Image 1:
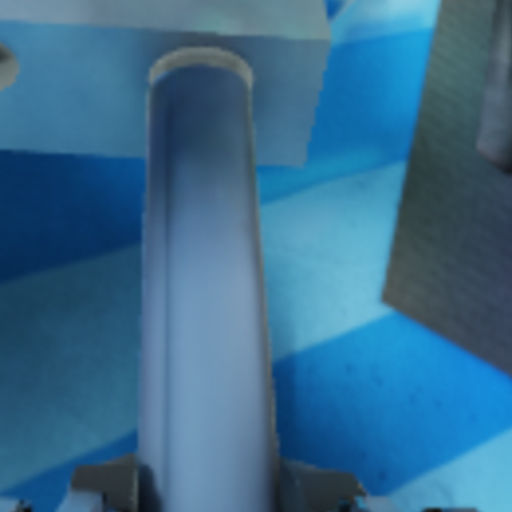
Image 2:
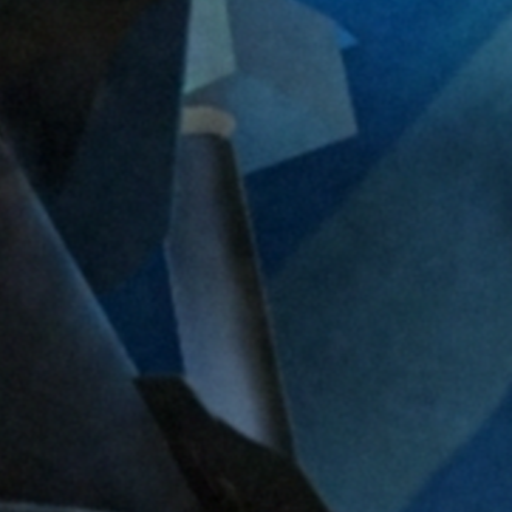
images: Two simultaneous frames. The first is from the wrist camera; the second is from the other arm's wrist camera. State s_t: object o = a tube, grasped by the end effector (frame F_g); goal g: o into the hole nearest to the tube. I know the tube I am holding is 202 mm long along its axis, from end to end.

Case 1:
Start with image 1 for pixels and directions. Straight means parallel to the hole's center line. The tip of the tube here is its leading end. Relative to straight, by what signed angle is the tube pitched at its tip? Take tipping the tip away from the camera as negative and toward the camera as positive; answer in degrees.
+4°

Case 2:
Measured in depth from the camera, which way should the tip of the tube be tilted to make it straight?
Away from the camera
